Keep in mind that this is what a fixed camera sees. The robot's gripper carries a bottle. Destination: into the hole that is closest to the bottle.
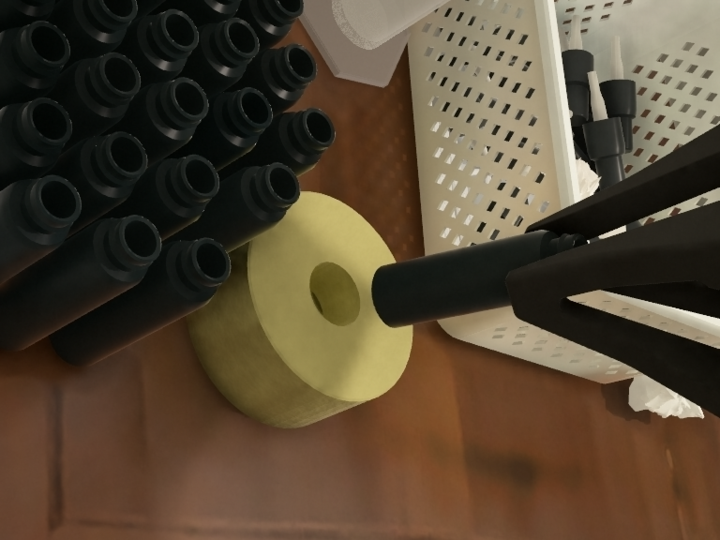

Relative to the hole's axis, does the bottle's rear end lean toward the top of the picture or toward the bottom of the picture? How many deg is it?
11° down
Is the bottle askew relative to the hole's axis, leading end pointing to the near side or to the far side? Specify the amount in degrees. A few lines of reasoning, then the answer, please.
If it were straight, the bottle would be seen about 50° from end-on
It's seen about 57° from end-on
Its rear end leans 57 - 50 = 7° to the far side, so its leading end points to the near side
Answer: 7° to the near side
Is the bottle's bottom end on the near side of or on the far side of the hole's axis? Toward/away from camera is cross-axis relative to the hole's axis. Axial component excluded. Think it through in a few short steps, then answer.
Leading end at (388, 297), hole at (335, 293)
Gap along the axis ≈ 25.9 mm
Pushed straight in, it lands at (329, 324)
Its miss has a component of 18.6 px to the near side
Scale that way ≈ 2.19 px/mm
Offset = 18.6 / 2.19 = 8.5 mm
Answer: Near side
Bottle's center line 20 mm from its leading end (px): (445, 284)
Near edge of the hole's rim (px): (314, 303)
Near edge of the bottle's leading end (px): (371, 305)
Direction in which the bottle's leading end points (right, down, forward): [-0.81, 0.18, 0.56]
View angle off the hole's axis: 48°
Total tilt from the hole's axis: 13°
